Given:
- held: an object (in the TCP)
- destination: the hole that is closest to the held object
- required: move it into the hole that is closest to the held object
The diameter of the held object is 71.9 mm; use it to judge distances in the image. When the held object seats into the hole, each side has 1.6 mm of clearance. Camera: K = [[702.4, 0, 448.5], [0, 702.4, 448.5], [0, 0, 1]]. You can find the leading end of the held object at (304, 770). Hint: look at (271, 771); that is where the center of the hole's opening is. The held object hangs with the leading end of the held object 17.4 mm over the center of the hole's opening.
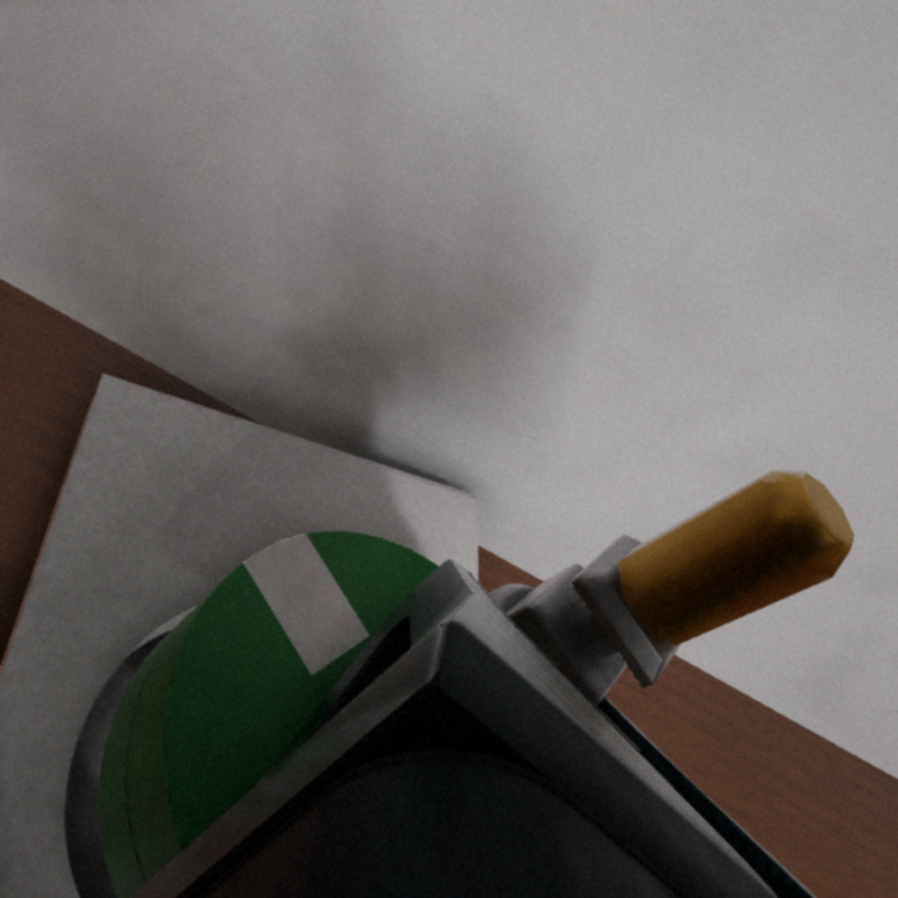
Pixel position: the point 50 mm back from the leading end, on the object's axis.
(472, 686)
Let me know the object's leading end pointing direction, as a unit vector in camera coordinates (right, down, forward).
[-0.61, 0.52, 0.60]
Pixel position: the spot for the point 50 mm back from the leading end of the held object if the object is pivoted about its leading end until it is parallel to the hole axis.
(453, 735)
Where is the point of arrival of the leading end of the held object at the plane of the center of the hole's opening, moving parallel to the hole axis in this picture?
(270, 778)
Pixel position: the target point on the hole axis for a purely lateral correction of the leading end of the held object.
(305, 763)
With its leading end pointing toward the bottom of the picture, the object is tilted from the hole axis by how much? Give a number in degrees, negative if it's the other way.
6.7
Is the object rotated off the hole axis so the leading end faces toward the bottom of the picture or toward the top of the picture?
Down
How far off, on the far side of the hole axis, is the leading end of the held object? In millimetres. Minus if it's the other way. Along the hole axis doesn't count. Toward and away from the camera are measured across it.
0
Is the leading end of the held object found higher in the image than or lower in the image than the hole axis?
Lower
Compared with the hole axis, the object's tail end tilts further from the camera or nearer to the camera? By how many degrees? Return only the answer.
Further, 6.4°
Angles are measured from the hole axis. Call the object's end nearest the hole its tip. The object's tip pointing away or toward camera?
toward
